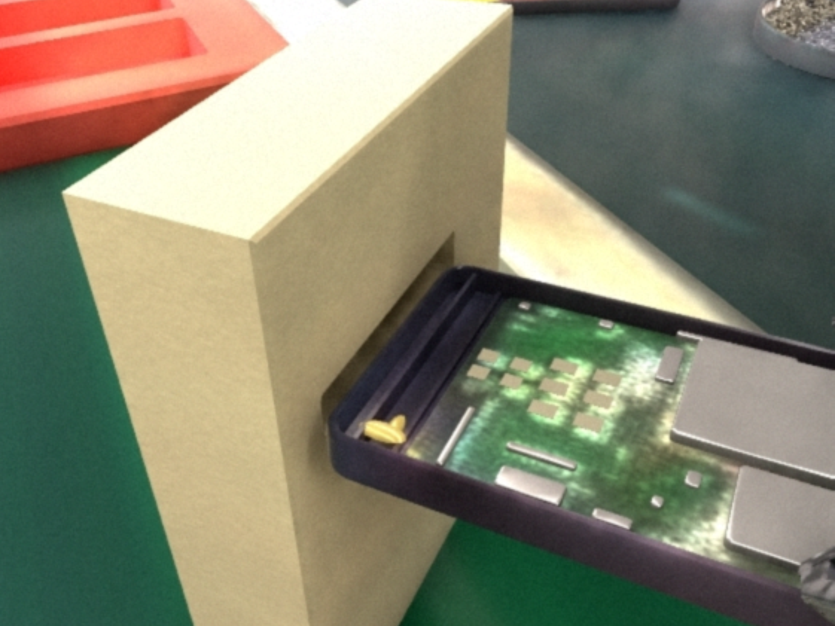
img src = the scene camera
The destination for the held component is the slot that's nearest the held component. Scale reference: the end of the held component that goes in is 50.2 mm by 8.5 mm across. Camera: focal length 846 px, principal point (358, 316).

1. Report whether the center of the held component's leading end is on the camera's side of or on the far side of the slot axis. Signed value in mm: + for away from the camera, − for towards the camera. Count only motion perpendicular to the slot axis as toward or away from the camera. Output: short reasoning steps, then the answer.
Leading end at (391, 354), slot at (396, 324)
Gap along the axis ≈ 3.0 mm
Pushed straight in, it lands at (375, 349)
Its miss has a component of 13.7 px towards the camera
Scale that way ≈ 2.18 px/mm
Offset = 13.7 / 2.18 = 6.3 mm
Answer: -6.3
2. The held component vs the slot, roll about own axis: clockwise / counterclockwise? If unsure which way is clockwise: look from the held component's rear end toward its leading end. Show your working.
Across its leading end, its midline runs from (391, 333) to (391, 374)
Matched to the slot, that would run from (390, 334) to (392, 373)
So it's rolled about 2° clockwise
Answer: clockwise
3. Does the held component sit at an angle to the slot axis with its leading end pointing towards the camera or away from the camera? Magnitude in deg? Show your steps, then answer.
If it were straight, the held component would be seen about 69° from end-on
It's seen about 70° from end-on
Its rear end leans 70 - 69 = 1° away from the camera, so its leading end points towards the camera
Answer: towards, 1°
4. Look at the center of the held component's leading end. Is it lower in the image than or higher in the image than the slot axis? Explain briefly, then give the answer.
Leading end at (391, 354), slot at (396, 324)
Gap along the axis ≈ 3.0 mm
Pushed straight in, it lands at (375, 349)
Its miss has a component of 29.5 px down in the image
Scale that way ≈ 5.93 px/mm
Offset = 29.5 / 5.93 = 5.0 mm
Answer: lower
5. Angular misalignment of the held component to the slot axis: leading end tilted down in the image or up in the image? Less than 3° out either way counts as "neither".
neither
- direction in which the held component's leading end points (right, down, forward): [-0.89, -0.24, 0.39]
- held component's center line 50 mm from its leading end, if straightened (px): (712, 448)
